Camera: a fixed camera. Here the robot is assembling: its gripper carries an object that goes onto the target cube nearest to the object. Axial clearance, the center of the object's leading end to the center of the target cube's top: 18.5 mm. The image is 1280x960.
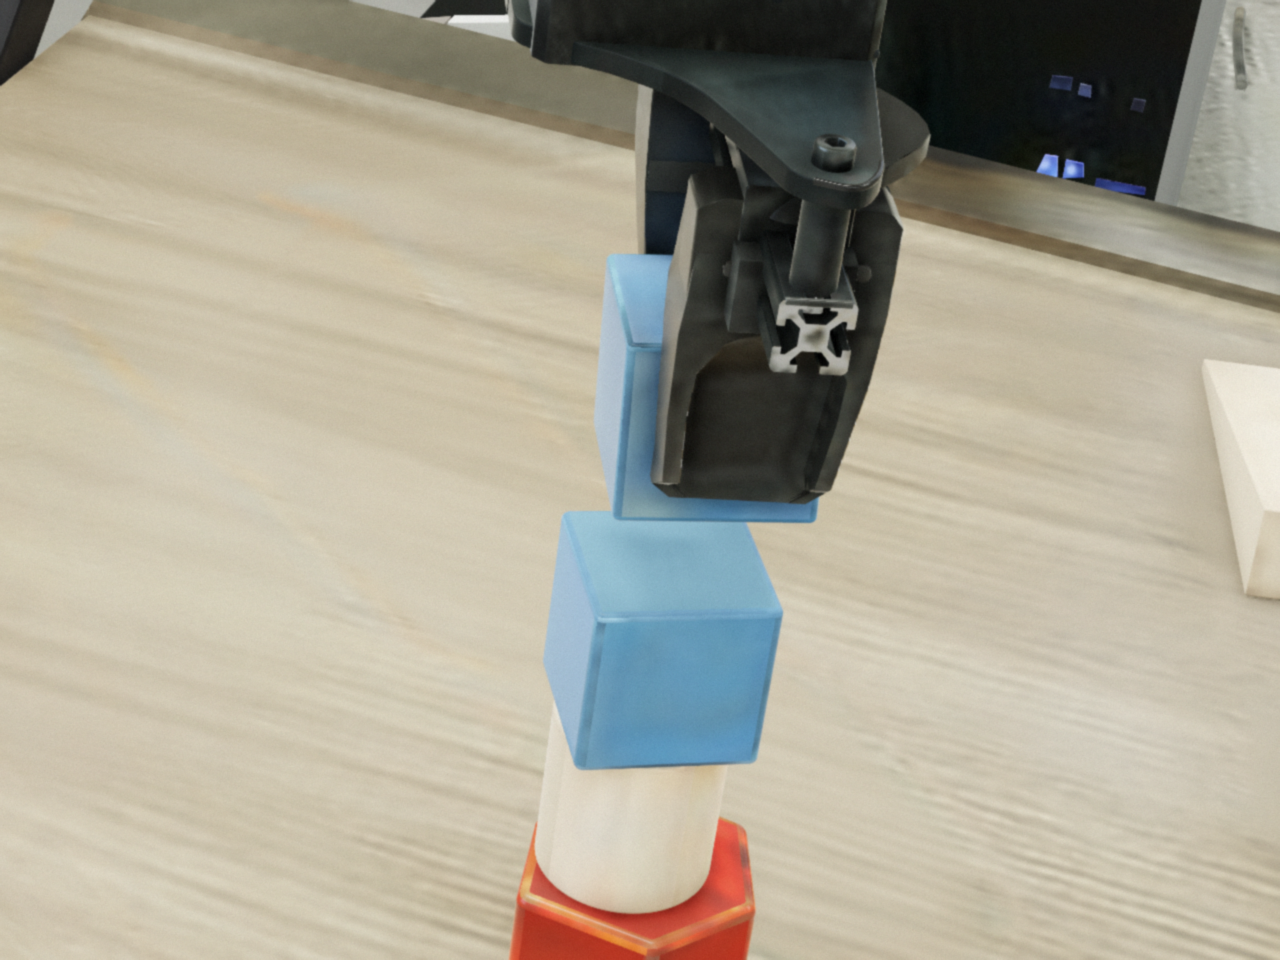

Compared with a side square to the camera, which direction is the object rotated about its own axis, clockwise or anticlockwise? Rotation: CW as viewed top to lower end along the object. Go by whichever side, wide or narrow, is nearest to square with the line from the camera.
anticlockwise
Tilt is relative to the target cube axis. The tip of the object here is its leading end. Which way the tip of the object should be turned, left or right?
It should be turned to the left.
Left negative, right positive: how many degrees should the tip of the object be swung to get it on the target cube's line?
-3°
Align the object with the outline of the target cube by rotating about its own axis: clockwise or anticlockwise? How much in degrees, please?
7° anticlockwise
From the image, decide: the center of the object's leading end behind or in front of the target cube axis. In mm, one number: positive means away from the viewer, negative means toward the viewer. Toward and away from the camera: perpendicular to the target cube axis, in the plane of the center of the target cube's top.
-3.2
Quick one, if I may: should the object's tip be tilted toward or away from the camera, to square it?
Away
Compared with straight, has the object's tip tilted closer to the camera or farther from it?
Closer to the camera.
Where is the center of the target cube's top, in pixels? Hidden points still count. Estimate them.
(671, 559)
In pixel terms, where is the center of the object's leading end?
(702, 472)
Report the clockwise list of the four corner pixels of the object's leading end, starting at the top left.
(592, 421), (788, 424), (817, 525), (611, 523)
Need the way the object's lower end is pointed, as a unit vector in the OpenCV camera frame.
[-0.08, 0.86, 0.50]
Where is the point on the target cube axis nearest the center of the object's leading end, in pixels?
(687, 458)
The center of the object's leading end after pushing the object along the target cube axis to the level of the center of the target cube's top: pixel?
(686, 573)
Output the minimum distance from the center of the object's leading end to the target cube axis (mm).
4.1
